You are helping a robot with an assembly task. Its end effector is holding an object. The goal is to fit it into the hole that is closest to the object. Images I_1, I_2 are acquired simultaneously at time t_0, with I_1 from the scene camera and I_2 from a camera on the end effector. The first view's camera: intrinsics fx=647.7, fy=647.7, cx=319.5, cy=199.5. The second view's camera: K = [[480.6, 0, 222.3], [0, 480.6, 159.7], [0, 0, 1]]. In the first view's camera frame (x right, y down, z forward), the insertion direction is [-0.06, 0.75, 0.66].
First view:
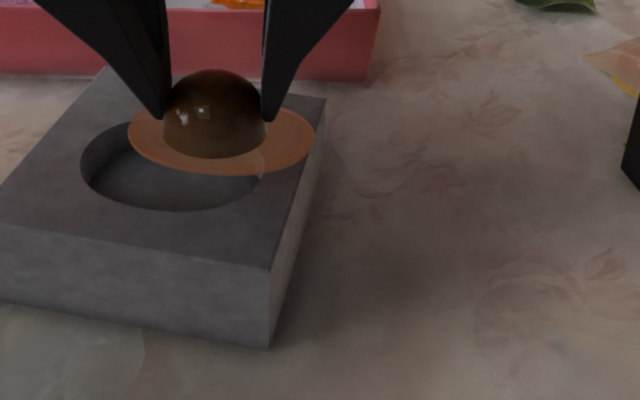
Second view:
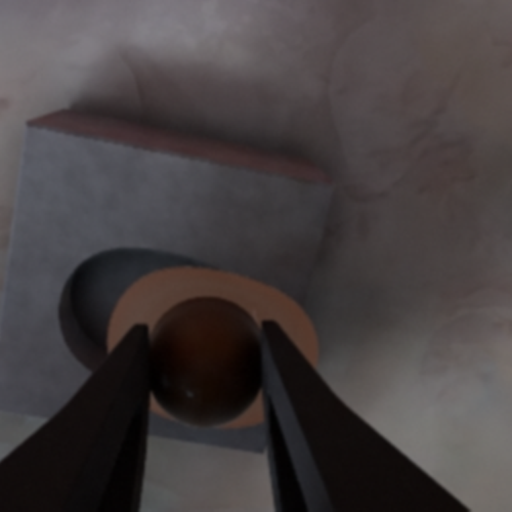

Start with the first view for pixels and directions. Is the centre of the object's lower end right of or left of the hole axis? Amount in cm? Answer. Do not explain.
Right, 1.4 cm
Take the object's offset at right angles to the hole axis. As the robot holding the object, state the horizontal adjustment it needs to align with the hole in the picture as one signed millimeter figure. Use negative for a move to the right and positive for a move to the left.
+14 mm
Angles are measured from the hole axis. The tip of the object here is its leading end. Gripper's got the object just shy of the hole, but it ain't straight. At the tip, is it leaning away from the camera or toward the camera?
Toward
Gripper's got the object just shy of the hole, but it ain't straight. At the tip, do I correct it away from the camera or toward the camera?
Away
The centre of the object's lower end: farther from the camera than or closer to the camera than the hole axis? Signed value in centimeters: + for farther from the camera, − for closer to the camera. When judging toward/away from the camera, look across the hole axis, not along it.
-0.3
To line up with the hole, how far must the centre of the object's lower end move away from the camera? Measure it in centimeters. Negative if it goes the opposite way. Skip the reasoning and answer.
0.3
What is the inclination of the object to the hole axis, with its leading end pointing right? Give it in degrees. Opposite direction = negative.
-1
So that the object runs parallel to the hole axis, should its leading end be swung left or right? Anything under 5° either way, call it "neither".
neither
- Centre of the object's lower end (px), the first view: (222, 132)
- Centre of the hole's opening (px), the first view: (173, 160)
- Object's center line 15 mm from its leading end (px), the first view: (220, 81)
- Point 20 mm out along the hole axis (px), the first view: (167, 98)
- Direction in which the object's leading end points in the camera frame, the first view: [-0.06, 0.80, 0.59]
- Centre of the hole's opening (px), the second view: (158, 320)
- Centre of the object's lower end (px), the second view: (213, 345)
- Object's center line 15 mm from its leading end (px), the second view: (214, 382)
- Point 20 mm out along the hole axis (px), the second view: (149, 370)
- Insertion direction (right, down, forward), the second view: [-0.03, -0.21, 0.98]
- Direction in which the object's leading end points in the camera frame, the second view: [-0.02, -0.13, 0.99]
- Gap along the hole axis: 1.0 cm
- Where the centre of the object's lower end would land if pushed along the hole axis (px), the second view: (213, 321)
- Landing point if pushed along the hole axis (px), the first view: (224, 162)
